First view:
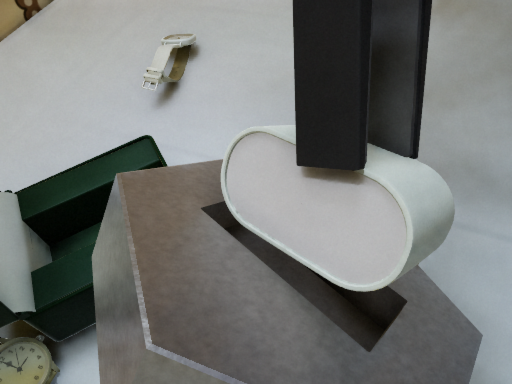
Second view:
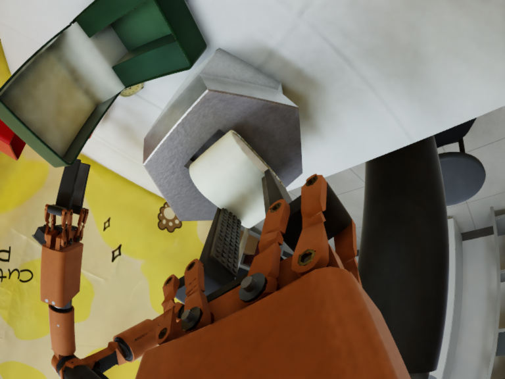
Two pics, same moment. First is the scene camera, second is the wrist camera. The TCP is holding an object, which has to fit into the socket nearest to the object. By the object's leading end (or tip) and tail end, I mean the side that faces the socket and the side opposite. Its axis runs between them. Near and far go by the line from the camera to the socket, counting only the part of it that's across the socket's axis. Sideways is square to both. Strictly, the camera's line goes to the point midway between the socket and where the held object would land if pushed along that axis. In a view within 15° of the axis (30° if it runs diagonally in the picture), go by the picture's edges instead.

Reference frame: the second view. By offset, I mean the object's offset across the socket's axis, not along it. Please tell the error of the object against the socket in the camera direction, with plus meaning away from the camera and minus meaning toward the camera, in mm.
-1.9 mm
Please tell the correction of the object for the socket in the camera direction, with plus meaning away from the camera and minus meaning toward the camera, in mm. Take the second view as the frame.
+1.9 mm
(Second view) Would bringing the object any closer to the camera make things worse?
Yes
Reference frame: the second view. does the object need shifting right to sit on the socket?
no
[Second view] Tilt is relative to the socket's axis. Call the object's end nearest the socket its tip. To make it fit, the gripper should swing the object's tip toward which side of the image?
Left
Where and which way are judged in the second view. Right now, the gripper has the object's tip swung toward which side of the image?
Right
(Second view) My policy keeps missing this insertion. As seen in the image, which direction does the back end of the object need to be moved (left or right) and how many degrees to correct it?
Right, 5.1 degrees
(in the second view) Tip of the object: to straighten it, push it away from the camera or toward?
Toward
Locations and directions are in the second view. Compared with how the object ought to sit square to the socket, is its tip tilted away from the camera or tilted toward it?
Away from the camera
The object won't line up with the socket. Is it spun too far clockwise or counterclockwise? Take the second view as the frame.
It's spun 5.1° too far clockwise.
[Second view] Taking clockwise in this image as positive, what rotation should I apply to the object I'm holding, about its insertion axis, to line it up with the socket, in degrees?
-5.1°
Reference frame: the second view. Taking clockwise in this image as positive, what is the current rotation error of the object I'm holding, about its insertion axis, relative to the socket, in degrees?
+5.1°
